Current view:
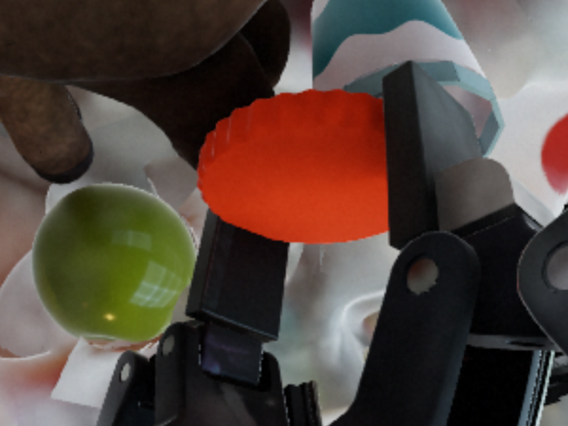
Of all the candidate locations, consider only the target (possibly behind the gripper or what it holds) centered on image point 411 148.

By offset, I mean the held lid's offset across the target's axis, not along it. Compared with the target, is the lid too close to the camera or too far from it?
Too close
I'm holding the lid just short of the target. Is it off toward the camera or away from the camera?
It's off toward the camera.
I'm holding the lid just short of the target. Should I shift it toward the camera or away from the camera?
I should shift it away from the camera.
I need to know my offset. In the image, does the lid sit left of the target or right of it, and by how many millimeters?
Left of it, 21.0 mm
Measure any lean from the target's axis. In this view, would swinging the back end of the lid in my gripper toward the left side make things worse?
Yes
